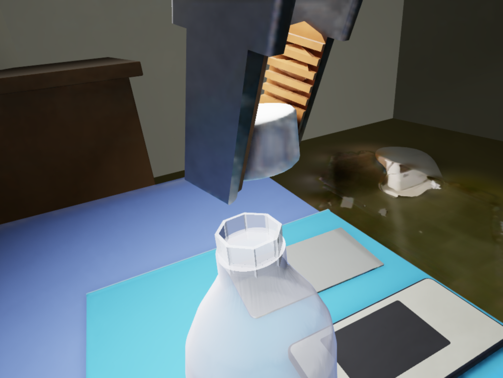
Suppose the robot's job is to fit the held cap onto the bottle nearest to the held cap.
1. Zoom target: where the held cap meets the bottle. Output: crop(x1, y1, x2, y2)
crop(190, 130, 370, 310)
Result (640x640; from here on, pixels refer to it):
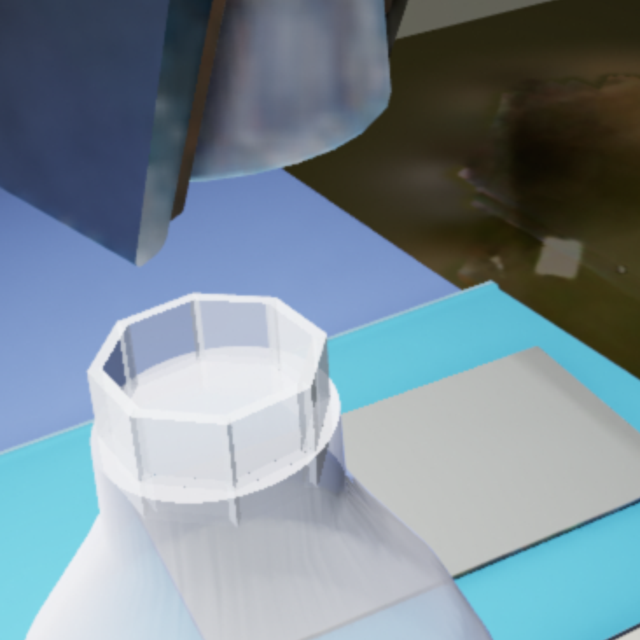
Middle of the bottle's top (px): (207, 351)
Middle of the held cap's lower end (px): (222, 119)
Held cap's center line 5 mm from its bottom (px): (214, 65)
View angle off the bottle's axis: 57.6 deg
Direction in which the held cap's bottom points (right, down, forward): [0.14, 0.90, 0.40]
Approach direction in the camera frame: [0.10, 0.90, 0.43]
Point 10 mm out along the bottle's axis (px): (197, 265)
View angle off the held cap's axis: 70.7 deg
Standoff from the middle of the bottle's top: 26 mm
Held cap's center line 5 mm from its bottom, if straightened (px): (217, 65)
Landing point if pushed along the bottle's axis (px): (247, 367)

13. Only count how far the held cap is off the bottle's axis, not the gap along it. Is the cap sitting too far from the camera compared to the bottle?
No

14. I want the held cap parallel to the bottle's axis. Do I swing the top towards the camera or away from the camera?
Towards

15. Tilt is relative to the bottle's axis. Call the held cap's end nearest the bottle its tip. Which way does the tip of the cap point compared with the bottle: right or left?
Right

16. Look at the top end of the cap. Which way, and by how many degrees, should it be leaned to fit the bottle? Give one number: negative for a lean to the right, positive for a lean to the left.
-2.3°
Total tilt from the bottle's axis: 2.8 deg
